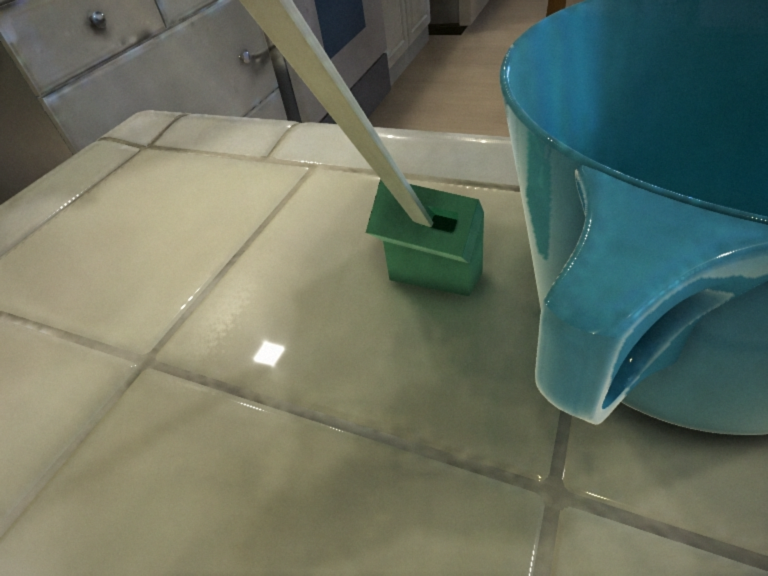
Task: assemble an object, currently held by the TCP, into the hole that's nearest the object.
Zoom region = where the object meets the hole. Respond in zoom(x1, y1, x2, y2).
zoom(370, 180, 470, 280)
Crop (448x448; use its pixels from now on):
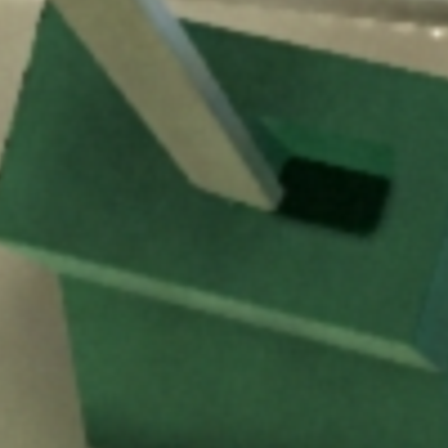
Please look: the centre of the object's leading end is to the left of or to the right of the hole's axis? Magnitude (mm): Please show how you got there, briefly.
Leading end at (239, 188), hole at (309, 174)
Gap along the axis ≈ 6.2 mm
Pushed straight in, it lands at (262, 208)
Its miss has a component of 47.2 px to the left
Scale that way ≈ 18.41 px/mm
Offset = 47.2 / 18.41 = 2.6 mm
Answer: left, 2.6 mm
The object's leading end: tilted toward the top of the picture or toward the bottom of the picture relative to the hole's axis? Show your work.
Leading end at (239, 188)
20 mm back along its center line: (151, 69)
If it were straight, that would be at (146, 109)
The difference has a component of 40.3 px toward the top of the picture
At about 23.47 px/mm, that's 40.3 / 23.47 = 1.7 mm
Its back end leans asin(1.7 / 20) = 5° that way, so its leading end points toward the bottom of the picture
Answer: down
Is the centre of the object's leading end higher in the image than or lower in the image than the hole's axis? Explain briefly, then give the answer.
Leading end at (239, 188), hole at (309, 174)
Gap along the axis ≈ 6.2 mm
Pushed straight in, it lands at (262, 208)
Its miss has a component of 31.3 px toward the bottom of the picture
Scale that way ≈ 18.47 px/mm
Offset = 31.3 / 18.47 = 1.7 mm
Answer: lower
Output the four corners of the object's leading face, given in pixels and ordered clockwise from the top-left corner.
(200, 163), (287, 191), (278, 214), (192, 186)
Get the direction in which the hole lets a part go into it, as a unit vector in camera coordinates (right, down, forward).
[0.27, 0.04, 0.96]
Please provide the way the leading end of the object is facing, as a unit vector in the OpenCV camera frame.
[0.26, 0.12, 0.96]
